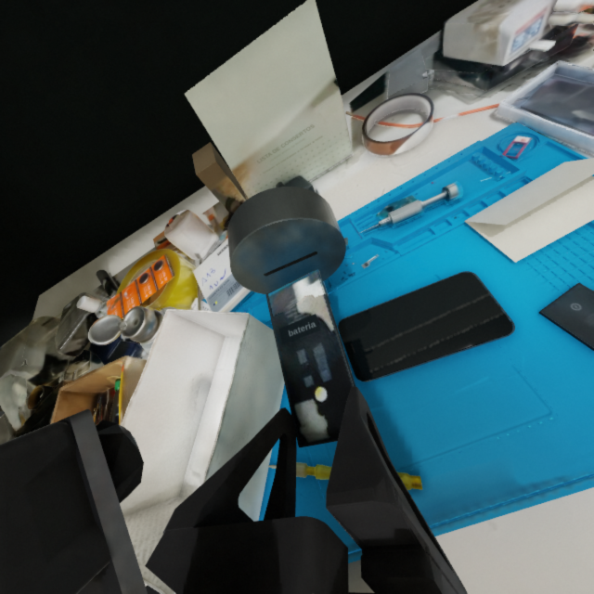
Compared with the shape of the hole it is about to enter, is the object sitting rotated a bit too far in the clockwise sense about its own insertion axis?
No
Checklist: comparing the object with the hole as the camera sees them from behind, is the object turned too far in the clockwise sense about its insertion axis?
No
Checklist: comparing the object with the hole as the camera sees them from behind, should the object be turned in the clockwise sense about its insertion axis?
Yes
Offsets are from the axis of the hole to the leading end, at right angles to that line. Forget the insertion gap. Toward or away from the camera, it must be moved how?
Away from the camera
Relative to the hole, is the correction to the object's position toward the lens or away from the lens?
Away from the lens
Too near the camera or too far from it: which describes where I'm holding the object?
Too near the camera.
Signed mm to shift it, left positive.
-2.4 mm
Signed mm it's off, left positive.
2.4 mm
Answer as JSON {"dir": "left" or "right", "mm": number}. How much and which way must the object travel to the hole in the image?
{"dir": "right", "mm": 2.4}
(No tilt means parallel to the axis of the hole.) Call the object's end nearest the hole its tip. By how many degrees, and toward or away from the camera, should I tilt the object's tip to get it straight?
8 degrees, away from the camera.
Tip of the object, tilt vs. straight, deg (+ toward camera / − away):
8°
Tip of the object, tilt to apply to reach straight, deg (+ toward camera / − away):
-8°
